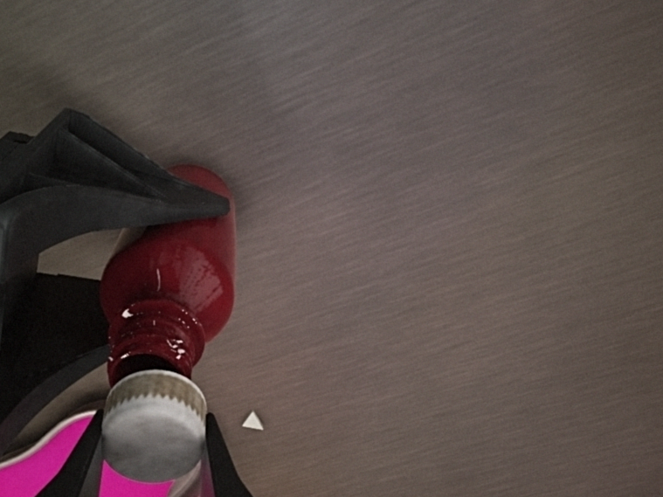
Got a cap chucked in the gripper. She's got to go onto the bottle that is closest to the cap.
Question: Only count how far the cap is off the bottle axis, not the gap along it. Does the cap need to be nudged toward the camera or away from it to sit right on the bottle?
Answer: Toward it

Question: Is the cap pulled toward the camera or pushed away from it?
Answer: pushed

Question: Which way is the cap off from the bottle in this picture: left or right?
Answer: right

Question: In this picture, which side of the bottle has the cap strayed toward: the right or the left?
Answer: It has strayed toward the right.

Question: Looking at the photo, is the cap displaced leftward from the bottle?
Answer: No

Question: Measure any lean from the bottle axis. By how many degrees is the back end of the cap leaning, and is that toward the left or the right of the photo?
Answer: 3.4°, toward the right.
